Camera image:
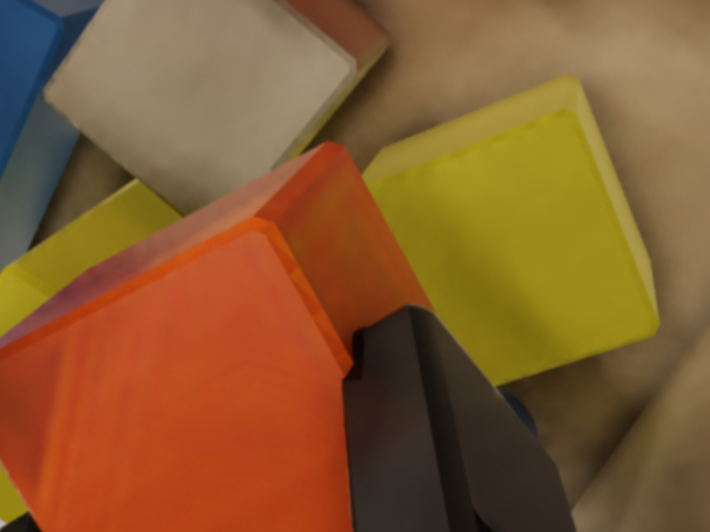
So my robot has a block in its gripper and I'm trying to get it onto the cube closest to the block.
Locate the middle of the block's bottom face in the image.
(280, 340)
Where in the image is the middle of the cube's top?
(498, 265)
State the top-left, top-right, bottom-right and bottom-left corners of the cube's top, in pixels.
(337, 196), (573, 103), (665, 335), (430, 410)
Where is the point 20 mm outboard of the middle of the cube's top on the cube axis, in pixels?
(485, 319)
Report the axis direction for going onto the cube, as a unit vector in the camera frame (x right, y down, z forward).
[0.27, -0.30, 0.92]
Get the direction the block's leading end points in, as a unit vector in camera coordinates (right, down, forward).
[0.26, -0.29, 0.92]
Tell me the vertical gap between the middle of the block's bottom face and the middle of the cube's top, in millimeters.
39.6 mm
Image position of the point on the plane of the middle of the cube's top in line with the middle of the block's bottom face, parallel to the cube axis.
(354, 229)
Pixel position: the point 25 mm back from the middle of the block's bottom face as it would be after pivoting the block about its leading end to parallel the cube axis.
(205, 454)
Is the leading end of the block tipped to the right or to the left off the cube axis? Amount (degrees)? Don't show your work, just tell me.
0.0°
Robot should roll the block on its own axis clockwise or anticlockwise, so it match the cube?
clockwise
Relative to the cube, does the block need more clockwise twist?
Yes.
